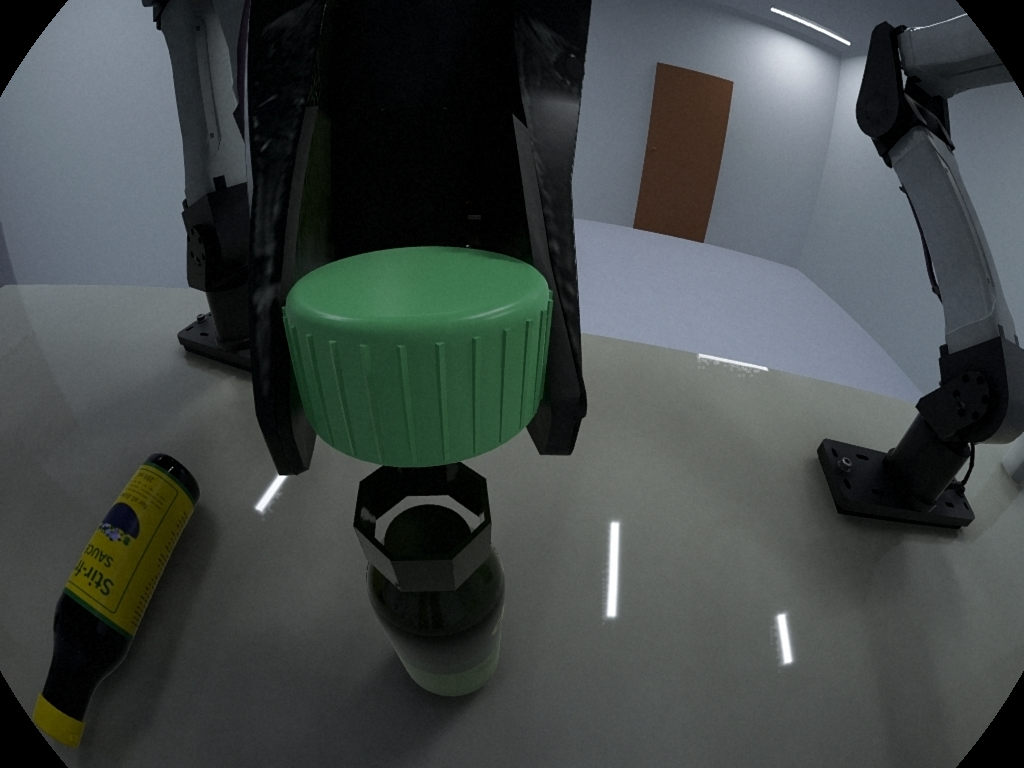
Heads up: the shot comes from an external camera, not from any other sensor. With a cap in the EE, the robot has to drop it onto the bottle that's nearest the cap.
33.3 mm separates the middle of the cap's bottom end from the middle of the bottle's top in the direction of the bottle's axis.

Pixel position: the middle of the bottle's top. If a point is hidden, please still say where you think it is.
[421, 502]
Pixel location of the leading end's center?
[422, 386]
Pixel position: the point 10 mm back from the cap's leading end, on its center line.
[418, 326]
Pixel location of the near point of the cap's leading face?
[434, 469]
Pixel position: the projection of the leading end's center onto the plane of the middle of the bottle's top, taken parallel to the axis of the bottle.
[435, 514]
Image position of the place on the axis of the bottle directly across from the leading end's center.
[404, 374]
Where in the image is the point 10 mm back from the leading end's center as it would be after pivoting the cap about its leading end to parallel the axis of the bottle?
[418, 329]
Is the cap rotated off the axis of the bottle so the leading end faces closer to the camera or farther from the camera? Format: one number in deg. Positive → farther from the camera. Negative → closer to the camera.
-4
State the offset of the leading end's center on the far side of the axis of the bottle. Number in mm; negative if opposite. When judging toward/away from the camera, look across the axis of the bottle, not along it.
-3.6
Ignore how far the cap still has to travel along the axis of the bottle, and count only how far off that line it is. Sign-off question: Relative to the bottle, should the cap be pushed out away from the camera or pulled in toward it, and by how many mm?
Out away from the camera, 3.6 mm
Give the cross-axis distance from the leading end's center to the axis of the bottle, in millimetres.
4.4
